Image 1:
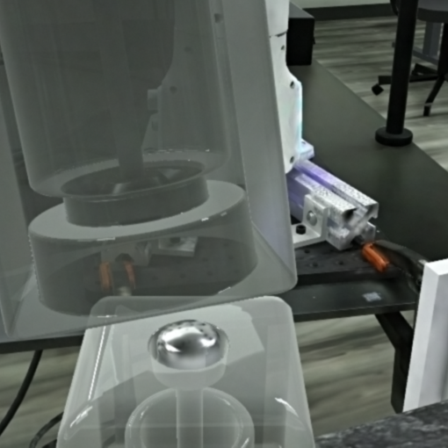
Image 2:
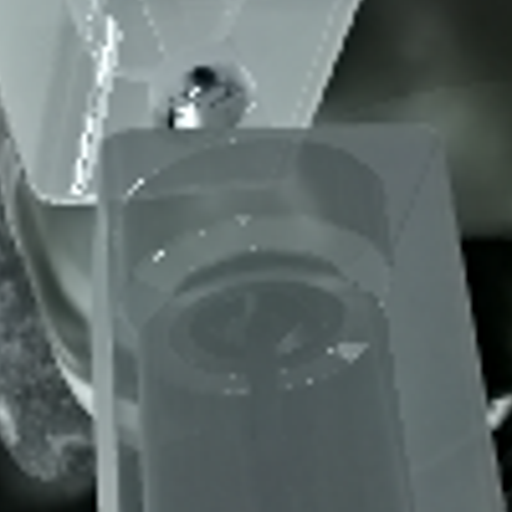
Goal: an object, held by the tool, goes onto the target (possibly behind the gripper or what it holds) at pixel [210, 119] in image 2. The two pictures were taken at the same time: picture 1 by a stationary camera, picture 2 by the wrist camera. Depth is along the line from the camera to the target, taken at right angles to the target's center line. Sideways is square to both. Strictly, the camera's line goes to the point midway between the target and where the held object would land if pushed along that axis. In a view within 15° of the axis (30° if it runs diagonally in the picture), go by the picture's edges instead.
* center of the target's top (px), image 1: x=188, y=332
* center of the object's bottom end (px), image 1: x=149, y=271
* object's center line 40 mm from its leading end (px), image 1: x=113, y=56
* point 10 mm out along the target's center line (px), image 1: x=188, y=289
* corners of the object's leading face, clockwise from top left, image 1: x=33, y=256, x=248, y=219, x=302, y=291, x=4, y=346
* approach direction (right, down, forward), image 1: [-0.01, 0.91, 0.42]
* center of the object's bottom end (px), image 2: x=248, y=227
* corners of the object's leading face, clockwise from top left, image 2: x=100, y=126, x=446, y=118, x=366, y=308, x=88, y=314
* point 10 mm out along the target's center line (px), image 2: x=231, y=166
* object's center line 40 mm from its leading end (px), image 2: x=271, y=463
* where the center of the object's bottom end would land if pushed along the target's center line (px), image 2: x=216, y=153
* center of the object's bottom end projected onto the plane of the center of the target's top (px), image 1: x=151, y=340
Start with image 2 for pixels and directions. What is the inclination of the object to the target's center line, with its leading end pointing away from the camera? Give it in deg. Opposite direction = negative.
-0.8
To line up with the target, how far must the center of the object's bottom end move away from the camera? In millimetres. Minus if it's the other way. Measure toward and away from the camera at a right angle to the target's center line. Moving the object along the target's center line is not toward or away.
-7.6
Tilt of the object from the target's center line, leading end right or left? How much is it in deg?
right, 14.2°
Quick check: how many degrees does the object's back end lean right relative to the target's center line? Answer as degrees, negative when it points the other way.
-14.2
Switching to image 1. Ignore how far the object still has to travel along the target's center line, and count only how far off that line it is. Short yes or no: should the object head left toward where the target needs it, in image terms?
No
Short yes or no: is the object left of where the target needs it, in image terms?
Yes
